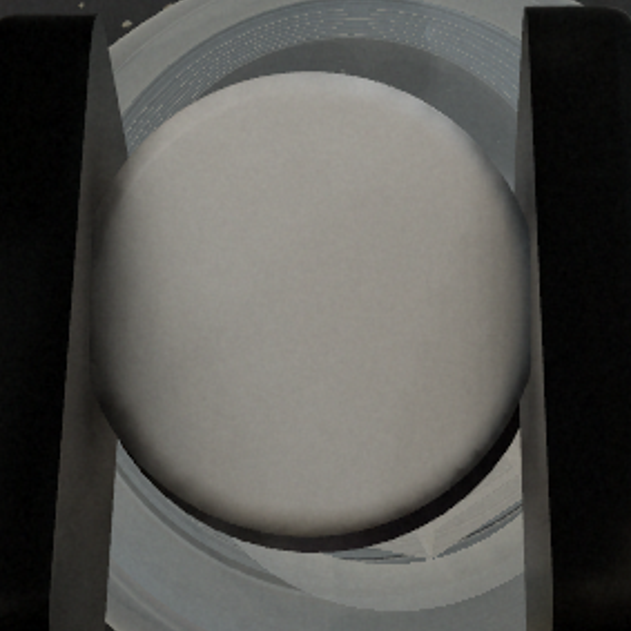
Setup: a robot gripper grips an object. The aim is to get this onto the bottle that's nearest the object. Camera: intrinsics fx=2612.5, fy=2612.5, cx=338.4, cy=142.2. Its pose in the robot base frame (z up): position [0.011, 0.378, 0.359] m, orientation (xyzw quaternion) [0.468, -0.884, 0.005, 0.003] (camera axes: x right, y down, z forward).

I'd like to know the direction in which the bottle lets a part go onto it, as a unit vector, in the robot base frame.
[0.00, 0.00, -1.00]
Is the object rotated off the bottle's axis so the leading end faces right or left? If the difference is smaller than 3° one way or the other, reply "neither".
neither
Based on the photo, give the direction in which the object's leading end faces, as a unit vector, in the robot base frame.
[-0.13, 0.05, -0.99]
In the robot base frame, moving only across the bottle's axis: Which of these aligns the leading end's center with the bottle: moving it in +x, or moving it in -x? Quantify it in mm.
-x, 6.2 mm
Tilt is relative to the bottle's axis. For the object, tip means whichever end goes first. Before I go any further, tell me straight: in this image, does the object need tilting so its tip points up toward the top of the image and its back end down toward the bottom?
Yes
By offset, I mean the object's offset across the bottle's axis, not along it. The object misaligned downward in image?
No
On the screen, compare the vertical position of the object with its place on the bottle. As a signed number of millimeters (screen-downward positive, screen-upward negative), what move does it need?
+4.1 mm
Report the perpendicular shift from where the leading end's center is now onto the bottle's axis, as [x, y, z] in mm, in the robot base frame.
[-6.2, -1.8, 0.0]
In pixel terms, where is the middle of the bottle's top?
[397, 386]
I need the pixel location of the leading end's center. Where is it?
[316, 322]
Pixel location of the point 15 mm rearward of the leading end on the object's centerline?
[308, 301]
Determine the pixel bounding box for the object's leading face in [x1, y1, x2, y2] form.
[90, 99, 543, 552]
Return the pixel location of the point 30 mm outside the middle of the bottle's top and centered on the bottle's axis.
[416, 438]
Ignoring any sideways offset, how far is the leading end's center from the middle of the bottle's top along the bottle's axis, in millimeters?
Unclear from nearly end-on: probably 0 to 15 mm. A side view would help.
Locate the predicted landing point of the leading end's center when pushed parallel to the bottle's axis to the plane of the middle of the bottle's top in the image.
[316, 319]
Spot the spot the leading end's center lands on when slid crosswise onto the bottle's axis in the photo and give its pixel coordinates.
[398, 390]
